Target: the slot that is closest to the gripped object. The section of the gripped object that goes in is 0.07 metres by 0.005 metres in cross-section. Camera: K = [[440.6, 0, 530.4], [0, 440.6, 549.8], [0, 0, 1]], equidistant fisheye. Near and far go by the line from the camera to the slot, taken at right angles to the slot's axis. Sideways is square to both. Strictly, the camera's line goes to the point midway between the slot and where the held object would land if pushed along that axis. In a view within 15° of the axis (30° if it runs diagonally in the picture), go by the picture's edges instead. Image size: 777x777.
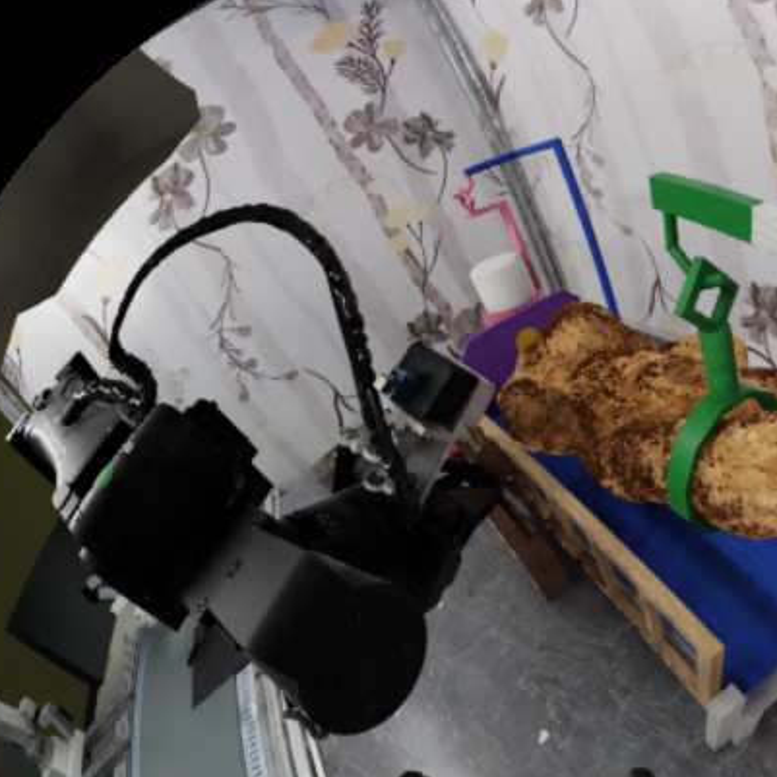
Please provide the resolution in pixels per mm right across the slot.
1.0
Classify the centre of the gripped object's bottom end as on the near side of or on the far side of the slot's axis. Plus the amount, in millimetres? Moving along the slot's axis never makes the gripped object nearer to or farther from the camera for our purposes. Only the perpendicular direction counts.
Hard to tell from this view: somewhere between 7.0 mm to the near side and 5.0 mm to the far side. A closer look or another angle would help.
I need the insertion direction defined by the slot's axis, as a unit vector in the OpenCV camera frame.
[0.34, 0.57, 0.75]
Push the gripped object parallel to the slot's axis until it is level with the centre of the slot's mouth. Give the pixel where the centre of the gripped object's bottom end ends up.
(520, 516)
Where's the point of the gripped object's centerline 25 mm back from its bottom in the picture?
(504, 490)
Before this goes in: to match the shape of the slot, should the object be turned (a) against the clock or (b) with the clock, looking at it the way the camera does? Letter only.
b
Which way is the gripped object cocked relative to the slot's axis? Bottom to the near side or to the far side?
far side
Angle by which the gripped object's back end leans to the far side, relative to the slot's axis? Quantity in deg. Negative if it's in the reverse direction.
-29
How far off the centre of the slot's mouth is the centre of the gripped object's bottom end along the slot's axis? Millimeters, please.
Hard to tell from this far: roughly 15 to 58 mm. A closer look would help.
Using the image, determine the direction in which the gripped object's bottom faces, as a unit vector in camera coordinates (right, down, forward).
[0.15, 0.16, 0.98]
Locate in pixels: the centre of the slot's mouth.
(513, 515)
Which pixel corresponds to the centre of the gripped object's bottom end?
(510, 498)
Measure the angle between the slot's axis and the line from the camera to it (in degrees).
47
